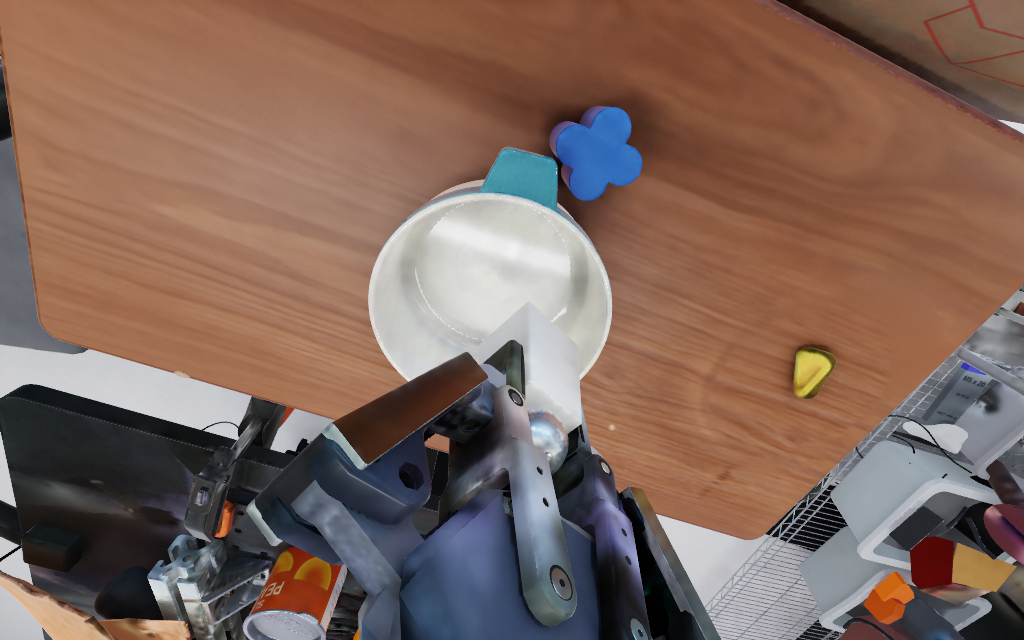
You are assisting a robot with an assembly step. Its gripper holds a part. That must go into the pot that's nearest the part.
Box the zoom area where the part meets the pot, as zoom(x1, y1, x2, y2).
zoom(260, 100, 770, 610)
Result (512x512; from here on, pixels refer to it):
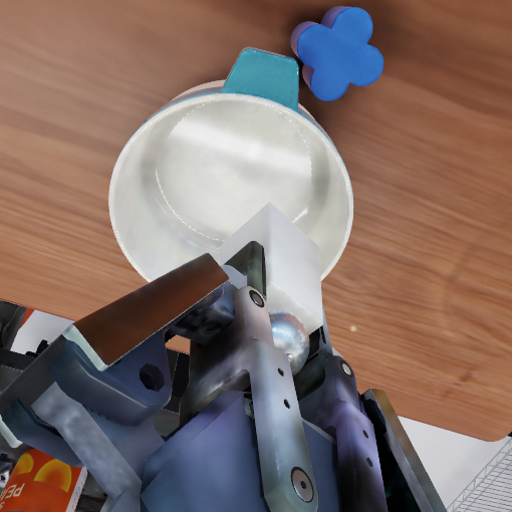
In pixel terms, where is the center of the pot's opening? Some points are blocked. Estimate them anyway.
(231,218)
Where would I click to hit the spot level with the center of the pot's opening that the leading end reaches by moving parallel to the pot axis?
(268,234)
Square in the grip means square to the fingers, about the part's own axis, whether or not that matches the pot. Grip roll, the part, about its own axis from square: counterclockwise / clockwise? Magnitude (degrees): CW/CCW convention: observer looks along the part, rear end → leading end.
1 deg clockwise
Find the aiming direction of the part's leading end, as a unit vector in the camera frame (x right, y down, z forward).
[0.01, -0.46, 0.89]
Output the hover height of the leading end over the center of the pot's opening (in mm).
12.1
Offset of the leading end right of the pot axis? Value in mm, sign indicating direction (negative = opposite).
19.3
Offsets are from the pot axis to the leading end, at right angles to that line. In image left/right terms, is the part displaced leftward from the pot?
No
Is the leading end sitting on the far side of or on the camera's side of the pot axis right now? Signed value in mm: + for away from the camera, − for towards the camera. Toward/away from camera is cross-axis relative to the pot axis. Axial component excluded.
8.1
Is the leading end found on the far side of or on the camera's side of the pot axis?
far side
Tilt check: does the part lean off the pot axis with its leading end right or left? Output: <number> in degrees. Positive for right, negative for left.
0
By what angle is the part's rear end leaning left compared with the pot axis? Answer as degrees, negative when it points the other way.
0
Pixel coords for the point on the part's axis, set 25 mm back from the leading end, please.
(270,275)
